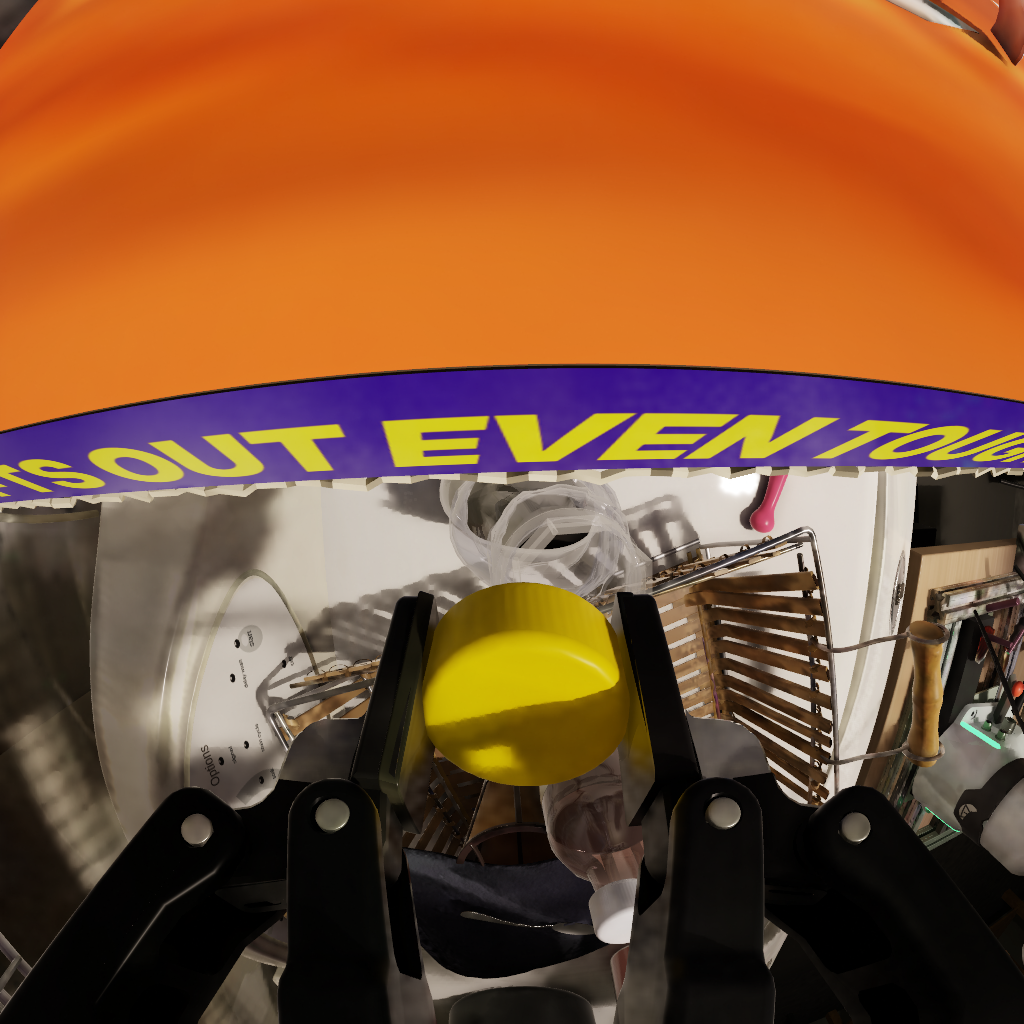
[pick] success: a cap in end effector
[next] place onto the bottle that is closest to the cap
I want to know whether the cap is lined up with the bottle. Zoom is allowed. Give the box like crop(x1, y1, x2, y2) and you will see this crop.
crop(310, 450, 720, 860)
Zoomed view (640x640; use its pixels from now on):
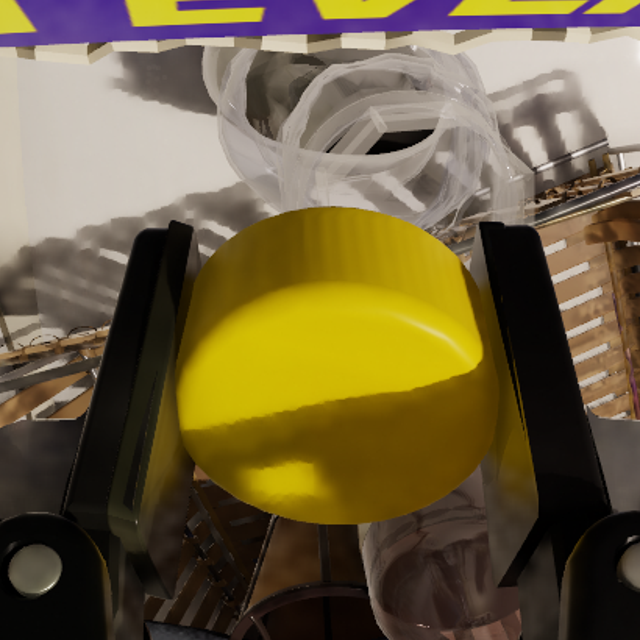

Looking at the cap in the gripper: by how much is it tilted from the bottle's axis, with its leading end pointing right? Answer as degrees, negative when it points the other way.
7

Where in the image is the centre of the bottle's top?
(429, 225)

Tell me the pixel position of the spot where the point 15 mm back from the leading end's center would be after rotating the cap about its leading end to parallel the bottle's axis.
(345, 396)

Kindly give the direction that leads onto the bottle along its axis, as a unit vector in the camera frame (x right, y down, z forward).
[-0.03, -0.15, 0.99]

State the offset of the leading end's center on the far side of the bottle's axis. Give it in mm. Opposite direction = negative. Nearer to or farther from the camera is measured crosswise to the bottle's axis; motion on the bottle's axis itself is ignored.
5.3

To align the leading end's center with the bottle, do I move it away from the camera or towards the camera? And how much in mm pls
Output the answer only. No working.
towards, 5.3 mm

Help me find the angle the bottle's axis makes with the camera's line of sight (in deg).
20 degrees

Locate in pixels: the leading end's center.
(336, 333)

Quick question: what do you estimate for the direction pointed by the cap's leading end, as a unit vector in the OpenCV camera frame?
[0.03, -0.38, 0.92]

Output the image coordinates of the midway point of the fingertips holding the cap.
(336, 282)

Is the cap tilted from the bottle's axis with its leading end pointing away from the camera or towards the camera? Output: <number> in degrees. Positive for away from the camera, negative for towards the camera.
-12

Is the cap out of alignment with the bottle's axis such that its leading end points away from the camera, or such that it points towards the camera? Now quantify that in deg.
towards, 12 degrees

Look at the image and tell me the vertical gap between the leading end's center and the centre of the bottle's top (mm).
11.4 mm

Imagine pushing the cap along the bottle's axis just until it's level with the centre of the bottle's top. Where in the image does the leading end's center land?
(332, 297)
